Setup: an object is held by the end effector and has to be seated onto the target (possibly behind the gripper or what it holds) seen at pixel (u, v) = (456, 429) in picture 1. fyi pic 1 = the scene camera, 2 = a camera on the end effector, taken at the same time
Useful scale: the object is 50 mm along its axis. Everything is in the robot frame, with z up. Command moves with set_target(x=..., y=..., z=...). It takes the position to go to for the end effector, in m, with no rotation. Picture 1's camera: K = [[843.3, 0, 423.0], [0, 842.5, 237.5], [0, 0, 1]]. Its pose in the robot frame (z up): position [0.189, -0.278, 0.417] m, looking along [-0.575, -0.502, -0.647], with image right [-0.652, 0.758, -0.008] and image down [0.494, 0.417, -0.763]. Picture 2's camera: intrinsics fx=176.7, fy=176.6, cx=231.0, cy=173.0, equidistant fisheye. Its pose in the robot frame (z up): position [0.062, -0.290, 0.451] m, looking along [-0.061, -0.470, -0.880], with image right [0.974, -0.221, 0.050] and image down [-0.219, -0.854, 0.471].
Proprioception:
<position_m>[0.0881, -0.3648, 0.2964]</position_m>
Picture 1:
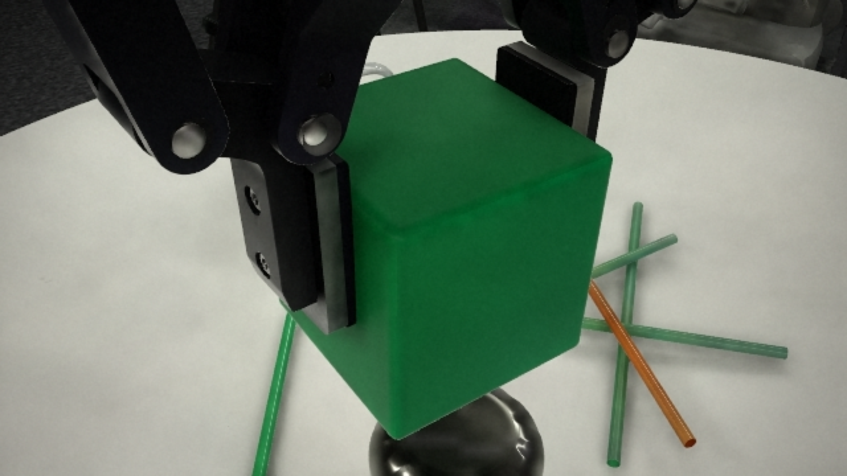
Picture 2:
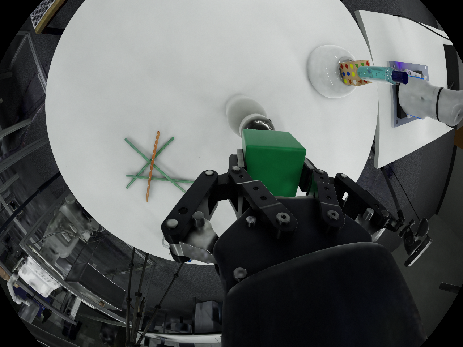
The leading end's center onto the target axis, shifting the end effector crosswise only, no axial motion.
set_target(x=0.0903, y=-0.3535, z=0.2964)
